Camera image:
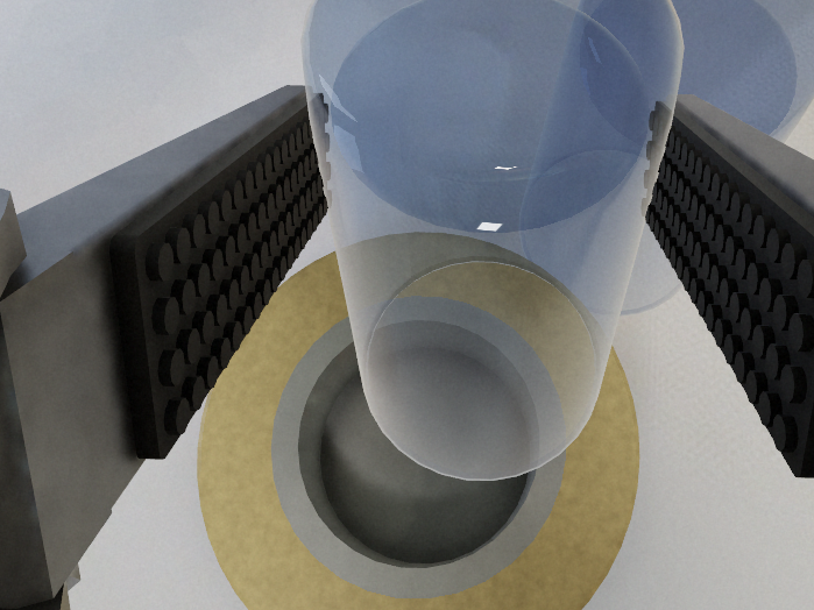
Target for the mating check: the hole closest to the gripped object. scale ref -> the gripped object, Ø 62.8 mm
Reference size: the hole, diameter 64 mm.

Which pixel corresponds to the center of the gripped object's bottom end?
(481, 362)
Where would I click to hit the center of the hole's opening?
(419, 437)
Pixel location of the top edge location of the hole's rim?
(421, 320)
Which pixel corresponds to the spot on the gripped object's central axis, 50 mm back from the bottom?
(484, 271)
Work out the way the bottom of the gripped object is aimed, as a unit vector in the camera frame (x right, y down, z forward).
[0.00, 0.52, 0.85]
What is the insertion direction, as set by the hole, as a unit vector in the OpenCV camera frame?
[-0.01, 0.35, 0.94]
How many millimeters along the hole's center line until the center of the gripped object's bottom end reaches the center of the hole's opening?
Unclear when looking along the axis: probably 4 to 27 mm. A look from the side would settle it.
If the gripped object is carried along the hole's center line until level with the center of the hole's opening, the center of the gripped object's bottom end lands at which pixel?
(480, 368)
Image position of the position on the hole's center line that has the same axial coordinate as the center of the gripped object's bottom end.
(417, 434)
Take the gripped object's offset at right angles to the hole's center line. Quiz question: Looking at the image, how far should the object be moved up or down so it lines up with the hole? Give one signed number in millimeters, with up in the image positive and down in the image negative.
-18.5 mm
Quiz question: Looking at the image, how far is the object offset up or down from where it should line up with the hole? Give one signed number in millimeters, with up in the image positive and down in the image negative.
+18.5 mm
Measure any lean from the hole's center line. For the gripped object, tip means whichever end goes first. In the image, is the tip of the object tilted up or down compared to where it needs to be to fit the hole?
down
